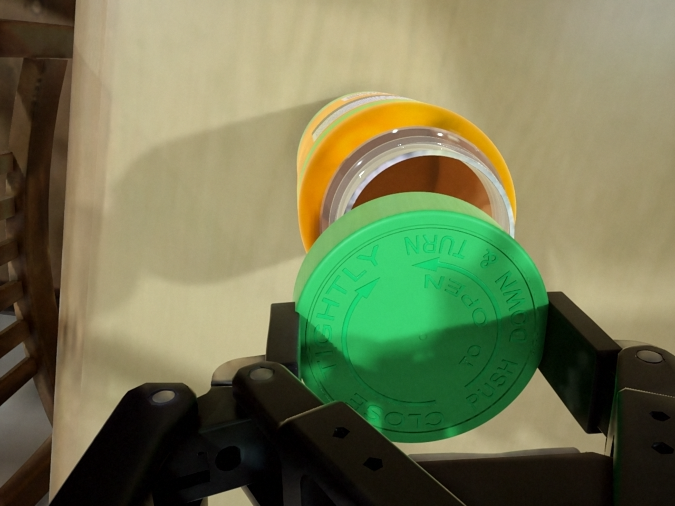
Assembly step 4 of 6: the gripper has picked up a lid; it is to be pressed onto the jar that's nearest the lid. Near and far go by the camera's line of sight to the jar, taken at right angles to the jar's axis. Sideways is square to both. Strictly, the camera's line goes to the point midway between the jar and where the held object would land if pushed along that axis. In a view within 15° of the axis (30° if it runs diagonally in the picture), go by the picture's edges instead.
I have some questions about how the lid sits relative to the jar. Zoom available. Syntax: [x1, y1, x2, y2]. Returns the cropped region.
[180, 80, 590, 490]
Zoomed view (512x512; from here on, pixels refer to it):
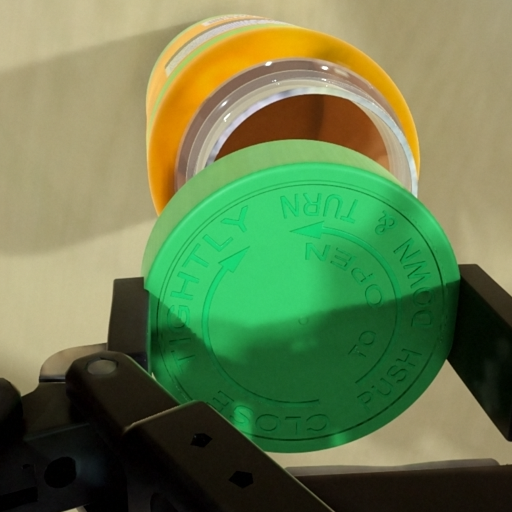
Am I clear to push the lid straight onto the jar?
No. Shift the lid 16 mm right and 3 mm closer to the camera. Then push it straight on.
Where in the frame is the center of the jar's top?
[309, 199]
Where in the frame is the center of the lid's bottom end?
[287, 283]
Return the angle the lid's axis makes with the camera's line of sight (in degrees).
27
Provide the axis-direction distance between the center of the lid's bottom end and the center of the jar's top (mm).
34
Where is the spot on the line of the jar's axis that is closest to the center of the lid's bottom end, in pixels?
[338, 239]
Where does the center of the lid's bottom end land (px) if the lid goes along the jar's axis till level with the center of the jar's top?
[266, 236]
